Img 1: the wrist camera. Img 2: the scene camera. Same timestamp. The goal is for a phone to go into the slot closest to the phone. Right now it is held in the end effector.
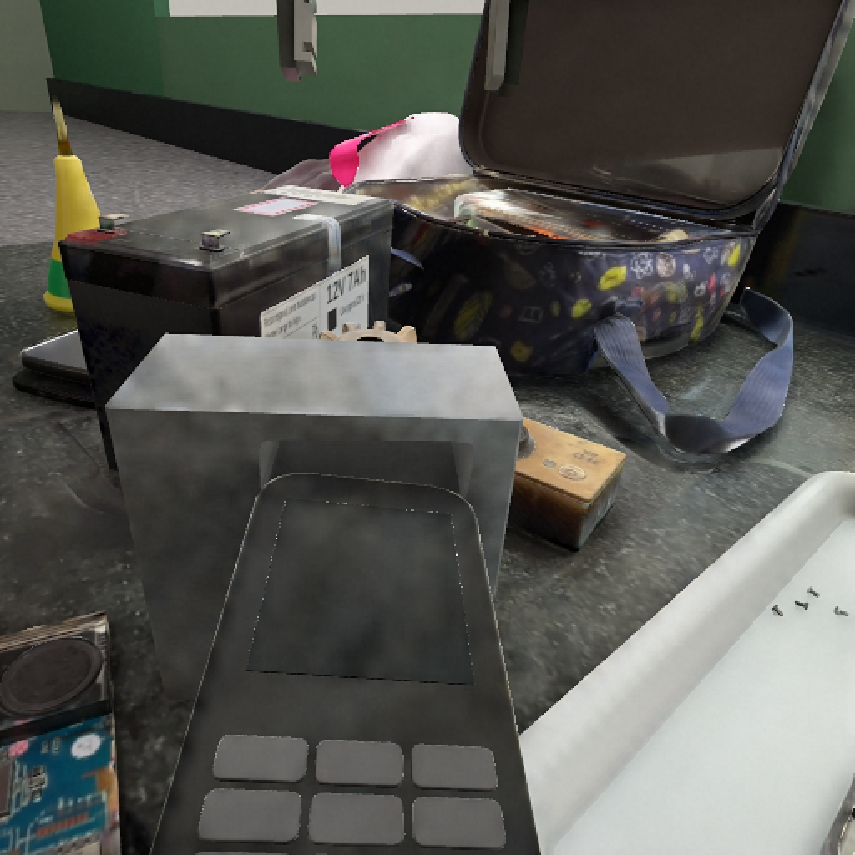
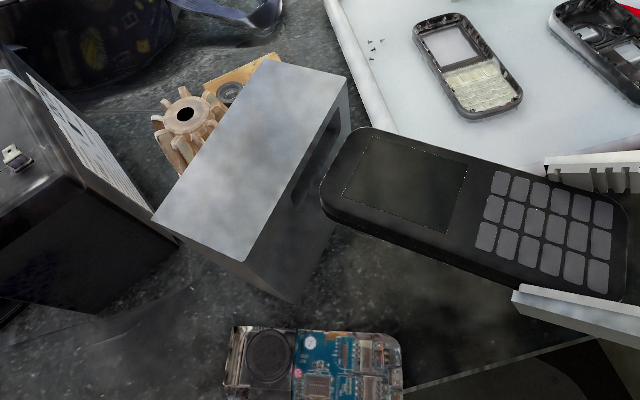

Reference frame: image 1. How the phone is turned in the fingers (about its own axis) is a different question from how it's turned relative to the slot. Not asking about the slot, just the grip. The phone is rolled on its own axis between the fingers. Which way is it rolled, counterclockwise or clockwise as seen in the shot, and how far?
Clockwise, 7°
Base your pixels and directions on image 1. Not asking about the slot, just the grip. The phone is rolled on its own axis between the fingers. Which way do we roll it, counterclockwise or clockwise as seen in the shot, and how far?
Counterclockwise, 7°
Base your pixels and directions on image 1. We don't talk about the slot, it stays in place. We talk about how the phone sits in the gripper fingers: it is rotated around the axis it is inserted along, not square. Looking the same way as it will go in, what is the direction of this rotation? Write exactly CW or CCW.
CW
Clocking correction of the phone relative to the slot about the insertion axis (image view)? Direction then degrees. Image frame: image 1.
CCW 7 deg
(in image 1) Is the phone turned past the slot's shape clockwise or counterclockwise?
clockwise
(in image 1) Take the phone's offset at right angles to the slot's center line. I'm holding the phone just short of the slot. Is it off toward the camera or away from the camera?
It's off away from the camera.
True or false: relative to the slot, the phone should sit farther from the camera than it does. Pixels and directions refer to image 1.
False
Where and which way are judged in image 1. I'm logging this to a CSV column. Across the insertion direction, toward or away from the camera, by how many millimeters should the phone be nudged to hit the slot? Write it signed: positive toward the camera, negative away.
3.1
